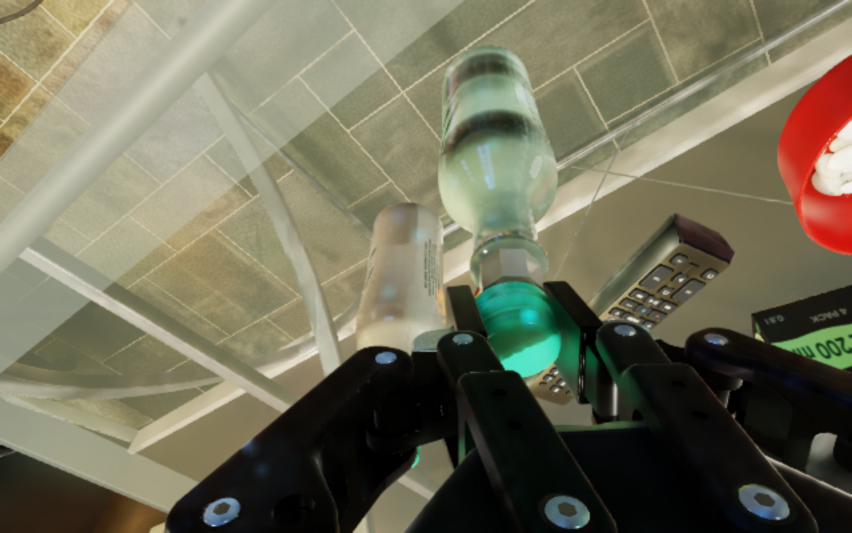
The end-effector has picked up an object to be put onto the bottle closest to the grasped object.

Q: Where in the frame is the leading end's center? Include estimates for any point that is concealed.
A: (508, 311)
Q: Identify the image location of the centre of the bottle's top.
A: (512, 298)
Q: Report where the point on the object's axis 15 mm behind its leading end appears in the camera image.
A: (517, 349)
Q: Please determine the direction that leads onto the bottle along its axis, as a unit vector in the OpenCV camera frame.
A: [0.03, -0.67, 0.74]
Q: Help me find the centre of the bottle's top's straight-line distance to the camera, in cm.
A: 16.8 cm
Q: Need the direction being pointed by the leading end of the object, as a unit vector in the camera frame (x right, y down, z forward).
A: [-0.06, -0.65, 0.76]
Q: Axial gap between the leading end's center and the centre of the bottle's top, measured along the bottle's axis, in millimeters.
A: 5 mm
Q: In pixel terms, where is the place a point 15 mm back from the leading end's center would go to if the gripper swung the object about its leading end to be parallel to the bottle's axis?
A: (512, 349)
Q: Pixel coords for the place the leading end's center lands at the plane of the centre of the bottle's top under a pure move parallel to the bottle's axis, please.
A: (507, 299)
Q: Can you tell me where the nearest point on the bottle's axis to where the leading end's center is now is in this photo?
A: (514, 310)
